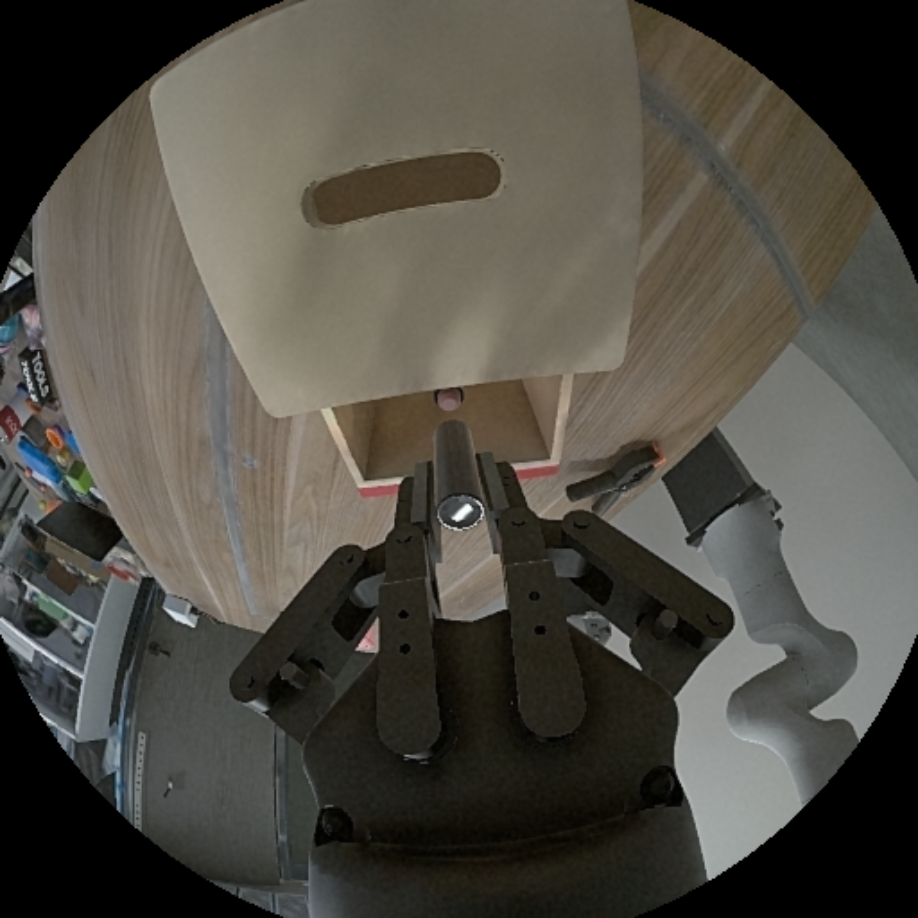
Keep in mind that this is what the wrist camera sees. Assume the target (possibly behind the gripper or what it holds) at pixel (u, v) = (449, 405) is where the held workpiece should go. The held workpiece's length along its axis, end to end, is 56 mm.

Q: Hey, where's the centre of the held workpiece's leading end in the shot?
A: (452, 436)

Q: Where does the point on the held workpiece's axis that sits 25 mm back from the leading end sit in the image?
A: (455, 464)

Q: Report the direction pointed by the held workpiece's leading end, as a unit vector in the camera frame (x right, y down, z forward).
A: [-0.07, -0.54, 0.84]

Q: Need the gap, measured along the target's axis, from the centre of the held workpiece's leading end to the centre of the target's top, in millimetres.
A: 12.6

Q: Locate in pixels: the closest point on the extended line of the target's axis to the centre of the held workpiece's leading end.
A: (450, 421)

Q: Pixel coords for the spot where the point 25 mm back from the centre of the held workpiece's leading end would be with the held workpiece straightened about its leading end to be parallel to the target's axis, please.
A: (455, 474)

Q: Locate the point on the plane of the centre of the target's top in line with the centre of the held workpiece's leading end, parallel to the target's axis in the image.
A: (451, 420)

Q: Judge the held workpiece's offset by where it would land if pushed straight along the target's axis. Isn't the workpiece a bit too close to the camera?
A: No

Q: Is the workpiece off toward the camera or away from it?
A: away

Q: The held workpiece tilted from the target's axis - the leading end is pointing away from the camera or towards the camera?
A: away

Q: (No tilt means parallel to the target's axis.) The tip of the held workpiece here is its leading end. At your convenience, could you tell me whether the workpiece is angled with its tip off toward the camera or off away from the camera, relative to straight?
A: Away
